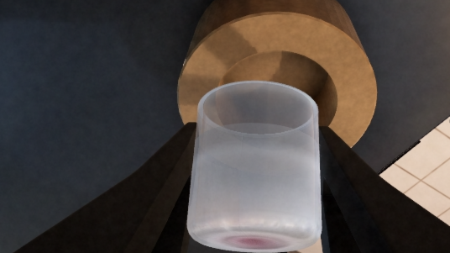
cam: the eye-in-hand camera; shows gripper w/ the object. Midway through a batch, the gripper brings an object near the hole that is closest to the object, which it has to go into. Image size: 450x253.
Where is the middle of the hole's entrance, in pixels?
[276, 103]
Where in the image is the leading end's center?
[257, 111]
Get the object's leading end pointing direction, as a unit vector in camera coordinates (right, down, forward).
[0.03, -0.79, 0.61]
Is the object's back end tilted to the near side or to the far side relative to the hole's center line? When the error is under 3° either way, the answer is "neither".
far side
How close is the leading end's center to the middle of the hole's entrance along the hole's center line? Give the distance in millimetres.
10 mm
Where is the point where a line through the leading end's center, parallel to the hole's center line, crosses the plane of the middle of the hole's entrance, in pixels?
[258, 91]
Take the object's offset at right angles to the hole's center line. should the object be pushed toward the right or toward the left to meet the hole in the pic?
toward the right
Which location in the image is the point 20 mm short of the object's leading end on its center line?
[255, 179]
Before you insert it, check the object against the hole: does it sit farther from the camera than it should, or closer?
Closer
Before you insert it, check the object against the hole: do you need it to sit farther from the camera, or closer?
Farther
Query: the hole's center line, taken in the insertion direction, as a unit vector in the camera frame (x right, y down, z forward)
[0.02, -0.46, 0.89]
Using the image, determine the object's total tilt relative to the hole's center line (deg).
25°
